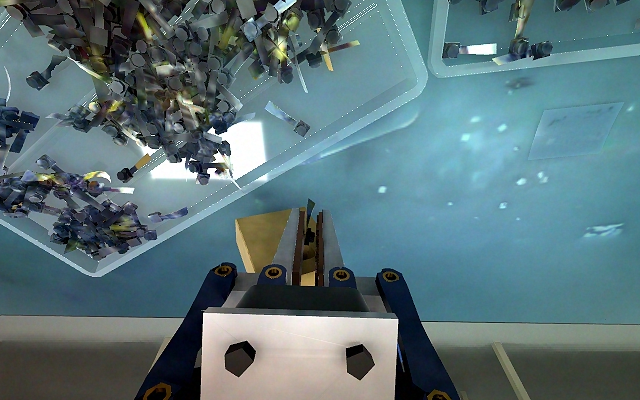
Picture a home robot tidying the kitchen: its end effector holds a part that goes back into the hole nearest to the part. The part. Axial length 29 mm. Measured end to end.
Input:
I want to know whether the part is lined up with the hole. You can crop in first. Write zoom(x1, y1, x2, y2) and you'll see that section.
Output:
zoom(240, 180, 350, 290)
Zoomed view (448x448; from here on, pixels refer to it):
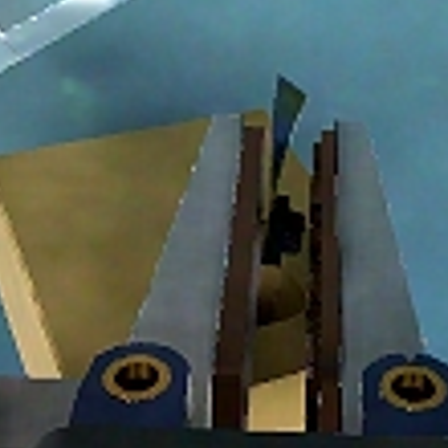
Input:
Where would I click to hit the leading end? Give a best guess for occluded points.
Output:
[279, 251]
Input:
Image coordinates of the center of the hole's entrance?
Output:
[263, 291]
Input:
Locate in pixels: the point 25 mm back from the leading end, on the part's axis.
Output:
[303, 110]
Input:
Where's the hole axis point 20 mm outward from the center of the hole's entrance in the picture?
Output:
[278, 191]
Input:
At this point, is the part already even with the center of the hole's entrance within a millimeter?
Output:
no
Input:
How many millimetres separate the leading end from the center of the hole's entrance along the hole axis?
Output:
9.5 mm
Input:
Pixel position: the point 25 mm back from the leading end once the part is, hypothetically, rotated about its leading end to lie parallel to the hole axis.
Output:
[300, 115]
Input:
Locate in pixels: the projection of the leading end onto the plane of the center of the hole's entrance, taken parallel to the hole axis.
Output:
[272, 297]
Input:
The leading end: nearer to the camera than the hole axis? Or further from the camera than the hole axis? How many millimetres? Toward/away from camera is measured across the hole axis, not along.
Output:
nearer, 0.9 mm
